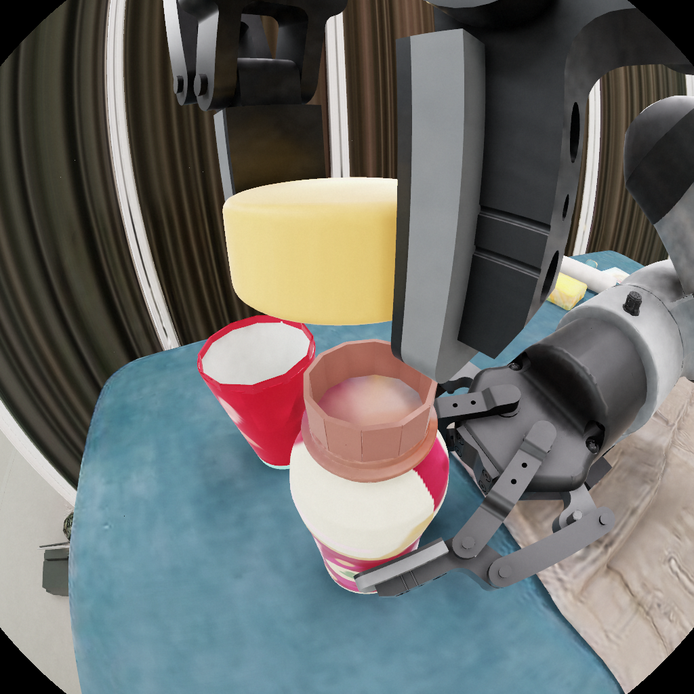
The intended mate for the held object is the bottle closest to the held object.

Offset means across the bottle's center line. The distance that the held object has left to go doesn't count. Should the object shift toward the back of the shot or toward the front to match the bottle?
Toward the back
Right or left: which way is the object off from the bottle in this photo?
It's off to the left.
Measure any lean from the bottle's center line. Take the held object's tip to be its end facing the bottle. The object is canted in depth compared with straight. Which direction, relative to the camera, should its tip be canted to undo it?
Away from the camera
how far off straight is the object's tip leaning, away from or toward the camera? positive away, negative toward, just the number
-2°
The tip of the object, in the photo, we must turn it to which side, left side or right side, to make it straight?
right
